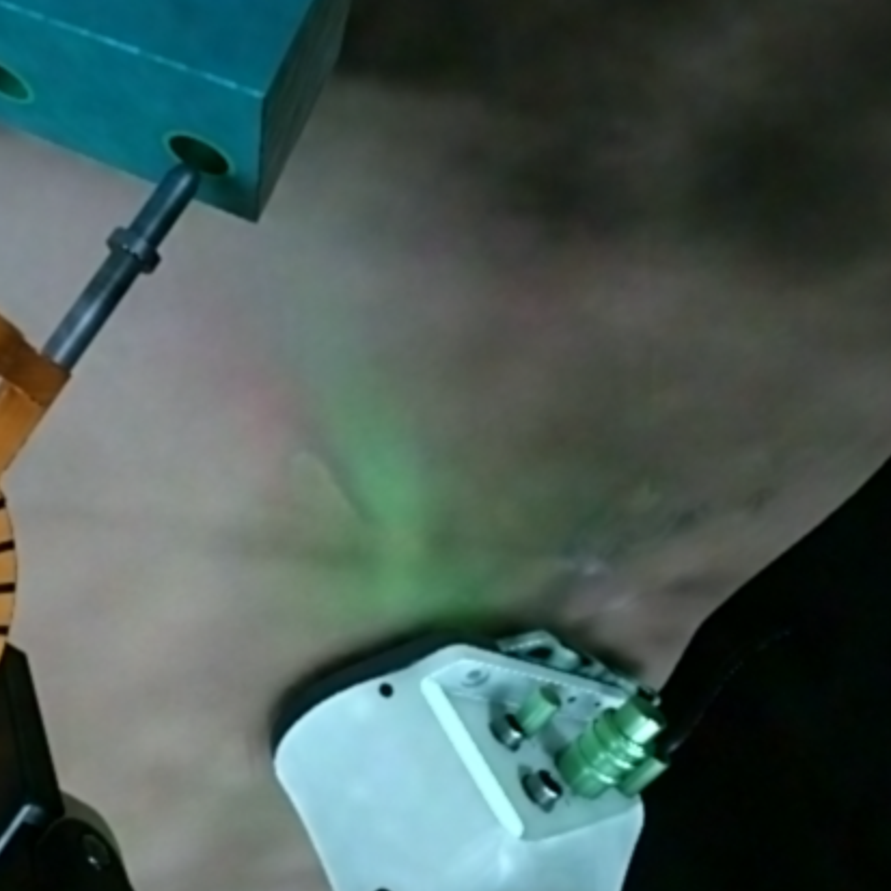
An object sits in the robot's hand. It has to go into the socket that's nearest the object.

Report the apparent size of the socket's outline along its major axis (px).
66 px
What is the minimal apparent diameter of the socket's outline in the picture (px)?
27 px
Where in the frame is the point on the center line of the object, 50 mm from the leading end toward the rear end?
[44, 376]
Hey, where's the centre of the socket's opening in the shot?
[198, 155]
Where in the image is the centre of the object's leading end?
[190, 170]
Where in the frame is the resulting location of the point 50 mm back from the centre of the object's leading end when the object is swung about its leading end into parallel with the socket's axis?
[76, 395]
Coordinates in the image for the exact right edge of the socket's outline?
[227, 170]
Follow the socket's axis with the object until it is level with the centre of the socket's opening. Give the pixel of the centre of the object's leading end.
[198, 155]
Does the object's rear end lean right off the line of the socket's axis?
no
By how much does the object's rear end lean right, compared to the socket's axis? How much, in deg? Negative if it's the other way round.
-8
